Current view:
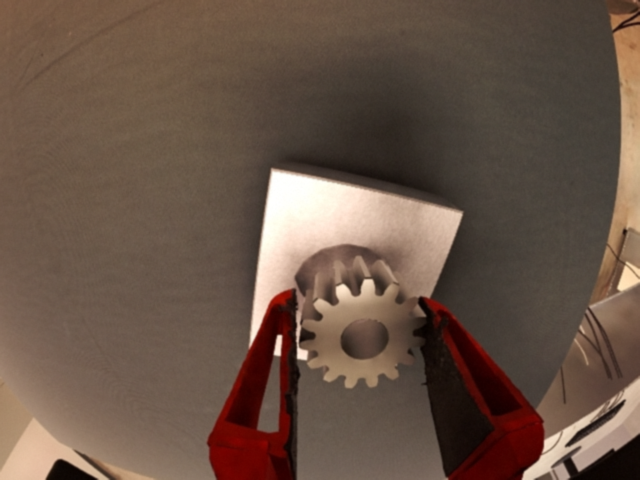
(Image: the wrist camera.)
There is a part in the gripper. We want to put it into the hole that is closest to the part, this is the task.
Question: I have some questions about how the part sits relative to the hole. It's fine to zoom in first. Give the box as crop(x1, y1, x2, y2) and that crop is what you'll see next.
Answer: crop(220, 170, 440, 390)
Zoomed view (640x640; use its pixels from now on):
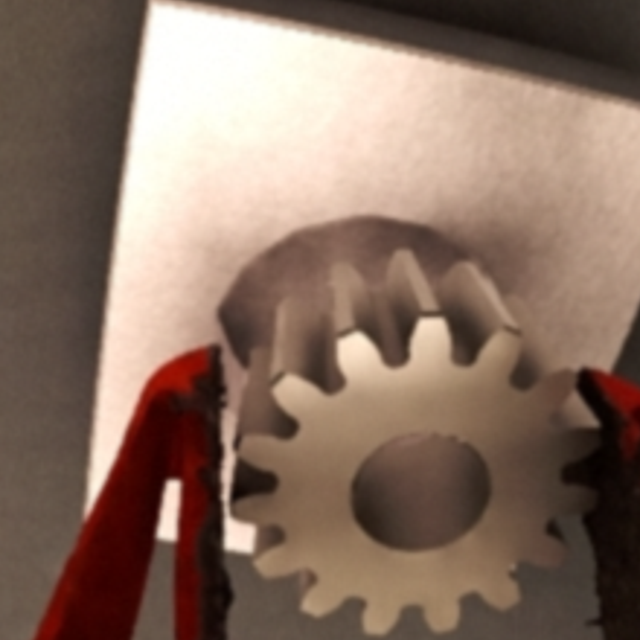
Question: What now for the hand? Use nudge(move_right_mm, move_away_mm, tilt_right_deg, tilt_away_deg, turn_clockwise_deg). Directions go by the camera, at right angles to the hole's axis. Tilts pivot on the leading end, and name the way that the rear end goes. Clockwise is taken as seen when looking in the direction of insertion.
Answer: nudge(-4.2, 0.1, -1, 11, 0)
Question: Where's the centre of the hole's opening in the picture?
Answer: (360, 353)
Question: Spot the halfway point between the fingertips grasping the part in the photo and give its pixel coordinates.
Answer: (406, 406)
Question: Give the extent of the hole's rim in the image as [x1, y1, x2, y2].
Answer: [211, 214, 506, 465]
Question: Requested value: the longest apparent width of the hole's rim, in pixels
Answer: 297
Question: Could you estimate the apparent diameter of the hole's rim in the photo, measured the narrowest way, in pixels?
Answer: 248
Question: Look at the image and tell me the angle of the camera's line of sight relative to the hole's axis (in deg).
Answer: 33
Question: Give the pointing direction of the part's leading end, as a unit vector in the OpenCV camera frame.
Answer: [0.02, -0.20, 0.98]
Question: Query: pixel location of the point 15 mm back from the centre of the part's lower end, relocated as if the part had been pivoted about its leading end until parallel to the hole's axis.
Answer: (412, 468)
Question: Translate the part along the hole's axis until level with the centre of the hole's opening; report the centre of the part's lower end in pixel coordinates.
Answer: (387, 347)
